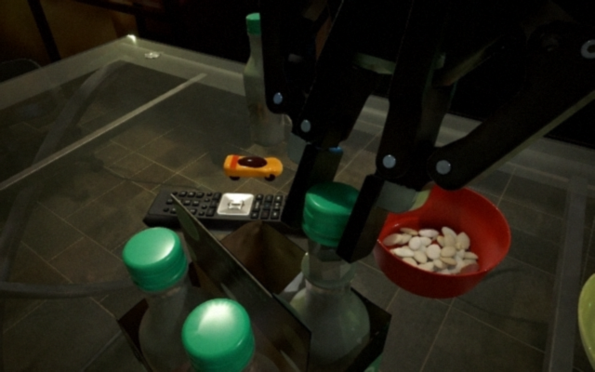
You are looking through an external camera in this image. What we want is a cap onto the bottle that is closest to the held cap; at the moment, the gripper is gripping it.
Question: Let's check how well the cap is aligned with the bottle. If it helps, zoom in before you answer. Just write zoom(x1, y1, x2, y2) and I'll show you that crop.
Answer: zoom(270, 170, 370, 270)
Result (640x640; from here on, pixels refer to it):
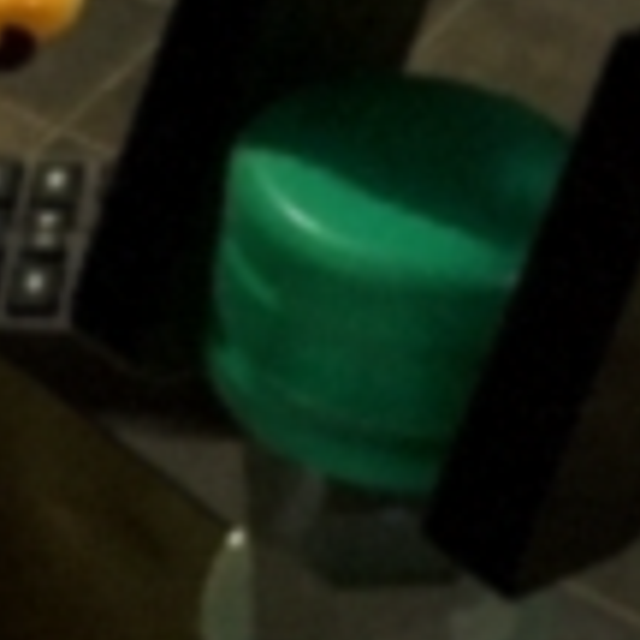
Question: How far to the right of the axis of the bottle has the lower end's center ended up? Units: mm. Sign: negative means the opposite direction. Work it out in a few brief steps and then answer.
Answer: Lower end at (390,369), bottle at (381,480)
Gap along the axis ≈ 11.6 mm
Pushed straight on, it lands at (386,483)
Its miss has a component of 4.3 px to the right
Scale that way ≈ 13.98 px/mm
Offset = 4.3 / 13.98 = 0.3 mm
Final answer: 0.3
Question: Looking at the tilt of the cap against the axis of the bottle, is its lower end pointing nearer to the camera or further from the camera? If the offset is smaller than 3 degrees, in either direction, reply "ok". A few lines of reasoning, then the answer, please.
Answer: If it were straight, the cap would be seen about 44° from end-on
It's seen about 53° from end-on
Its tail end leans 53 - 44 = 9° further from the camera, so its lower end points nearer to the camera
Final answer: nearer
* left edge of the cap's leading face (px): (203,342)
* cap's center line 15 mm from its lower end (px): (424,187)
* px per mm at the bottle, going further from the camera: 10.7
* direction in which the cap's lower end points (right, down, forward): [-0.11, 0.84, 0.52]
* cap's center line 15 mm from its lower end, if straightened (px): (395,206)
